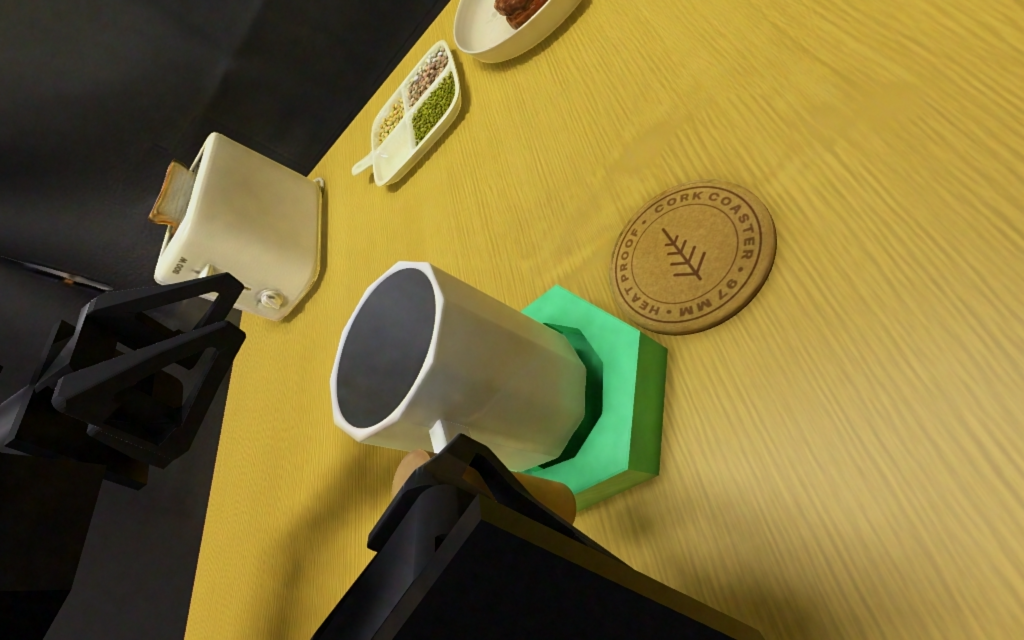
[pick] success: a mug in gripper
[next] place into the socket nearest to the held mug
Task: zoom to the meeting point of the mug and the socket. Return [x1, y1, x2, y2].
[360, 240, 680, 560]
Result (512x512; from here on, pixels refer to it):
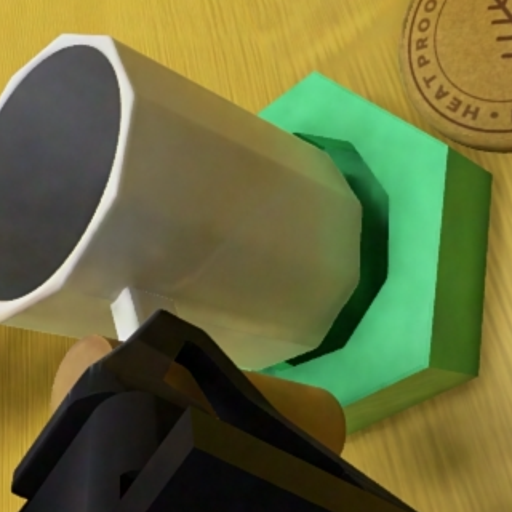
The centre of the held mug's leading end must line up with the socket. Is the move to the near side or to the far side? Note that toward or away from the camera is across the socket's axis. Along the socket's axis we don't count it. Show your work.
Leading end at [272, 252], socket at [288, 244]
Gap along the axis ≈ 1.6 mm
Pushed straight in, it lands at [275, 253]
Its miss has a component of 9.4 px to the far side
Scale that way ≈ 2.06 px/mm
Offset = 9.4 / 2.06 = 4.6 mm
So: near side
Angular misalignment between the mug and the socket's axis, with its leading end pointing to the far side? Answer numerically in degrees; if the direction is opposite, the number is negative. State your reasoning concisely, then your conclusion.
Leading end at [272, 252]
50 mm back along its center line: [174, 218]
If it were straight, that would be at [175, 221]
The difference has a component of 1.1 px to the far side
At about 2.02 px/mm, that's 1.1 / 2.02 = 0.5 mm
Its tail end leans asin(0.5 / 50) = 1° that way, so its leading end points to the near side
So: -1
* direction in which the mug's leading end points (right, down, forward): [0.66, 0.34, 0.67]
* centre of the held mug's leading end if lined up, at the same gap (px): [285, 243]
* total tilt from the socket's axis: 1°
